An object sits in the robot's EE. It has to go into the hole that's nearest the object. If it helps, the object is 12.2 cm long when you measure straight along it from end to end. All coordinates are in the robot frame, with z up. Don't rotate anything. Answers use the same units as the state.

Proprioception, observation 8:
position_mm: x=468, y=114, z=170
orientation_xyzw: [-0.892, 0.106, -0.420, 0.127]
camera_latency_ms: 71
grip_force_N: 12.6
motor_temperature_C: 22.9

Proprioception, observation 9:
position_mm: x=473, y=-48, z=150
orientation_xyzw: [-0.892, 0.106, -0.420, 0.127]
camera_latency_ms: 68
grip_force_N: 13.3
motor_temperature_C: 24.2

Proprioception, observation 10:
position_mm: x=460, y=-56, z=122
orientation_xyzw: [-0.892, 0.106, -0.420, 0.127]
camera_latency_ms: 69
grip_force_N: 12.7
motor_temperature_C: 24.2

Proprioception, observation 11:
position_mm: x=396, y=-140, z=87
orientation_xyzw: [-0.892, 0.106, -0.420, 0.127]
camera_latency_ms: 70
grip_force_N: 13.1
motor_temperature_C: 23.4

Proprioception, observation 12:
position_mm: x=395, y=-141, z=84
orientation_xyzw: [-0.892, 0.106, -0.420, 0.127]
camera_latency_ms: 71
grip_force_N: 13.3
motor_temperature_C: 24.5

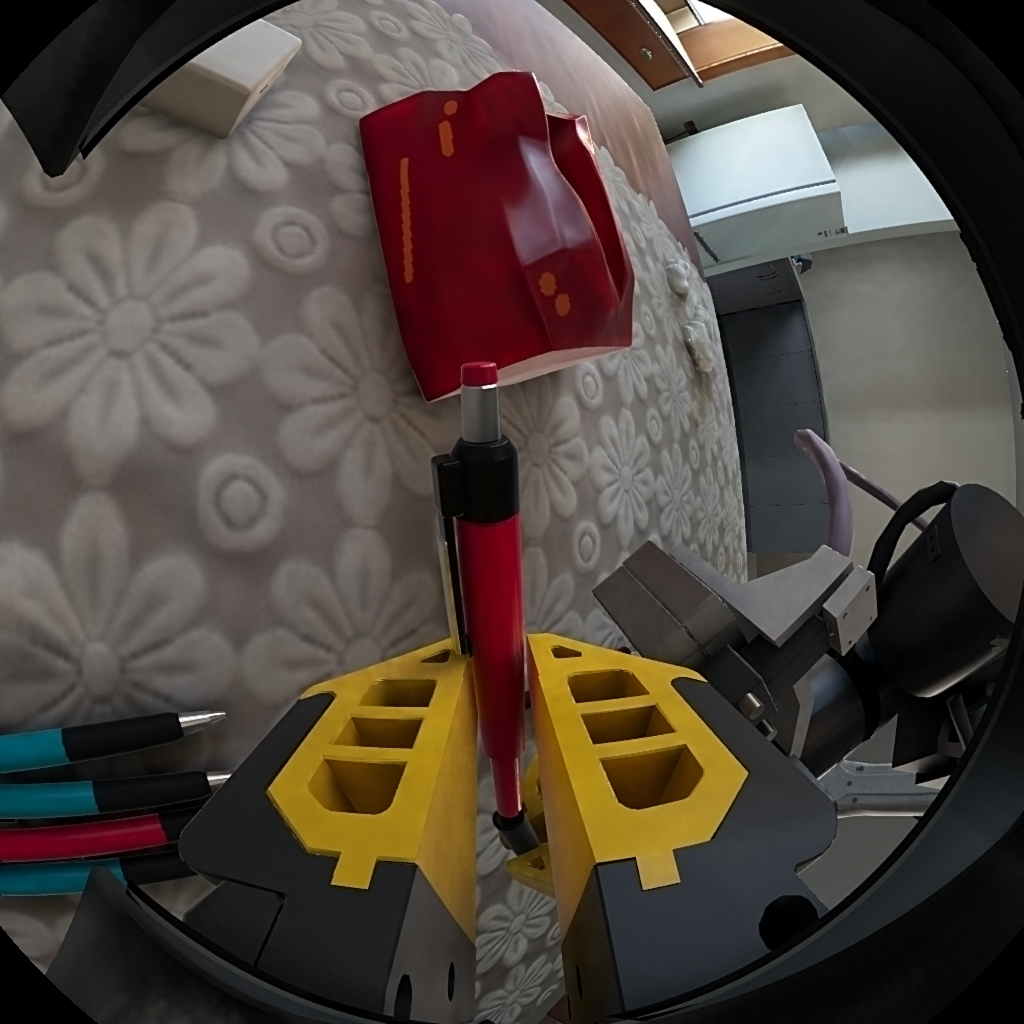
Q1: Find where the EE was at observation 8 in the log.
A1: x=468, y=114, z=170

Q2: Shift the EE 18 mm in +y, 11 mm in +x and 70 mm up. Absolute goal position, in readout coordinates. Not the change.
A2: x=406, y=-123, z=154
